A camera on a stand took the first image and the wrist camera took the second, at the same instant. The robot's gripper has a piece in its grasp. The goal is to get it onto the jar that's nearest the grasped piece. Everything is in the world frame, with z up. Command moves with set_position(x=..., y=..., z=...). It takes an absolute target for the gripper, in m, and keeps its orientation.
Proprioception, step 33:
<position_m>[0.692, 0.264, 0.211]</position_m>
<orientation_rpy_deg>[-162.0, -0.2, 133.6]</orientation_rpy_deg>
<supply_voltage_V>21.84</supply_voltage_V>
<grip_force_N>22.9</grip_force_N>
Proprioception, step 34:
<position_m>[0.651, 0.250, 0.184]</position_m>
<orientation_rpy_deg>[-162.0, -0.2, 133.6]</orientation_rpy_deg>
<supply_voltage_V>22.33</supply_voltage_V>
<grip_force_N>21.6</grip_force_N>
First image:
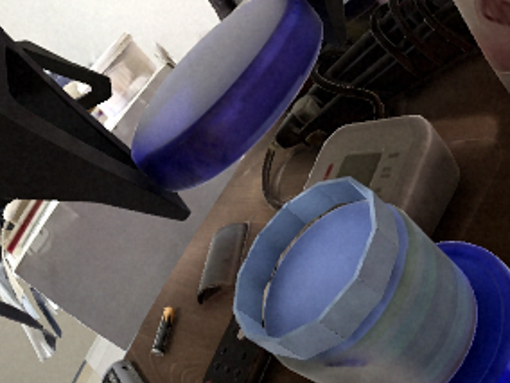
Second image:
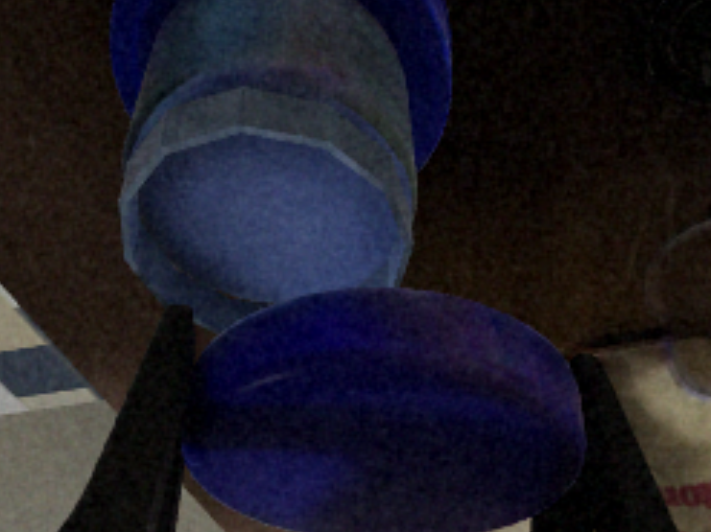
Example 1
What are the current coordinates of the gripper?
[0.651, 0.250, 0.184]
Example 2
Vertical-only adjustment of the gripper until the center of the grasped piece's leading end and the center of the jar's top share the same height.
set_position(x=0.651, y=0.250, z=0.146)
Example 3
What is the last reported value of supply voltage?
22.33 V
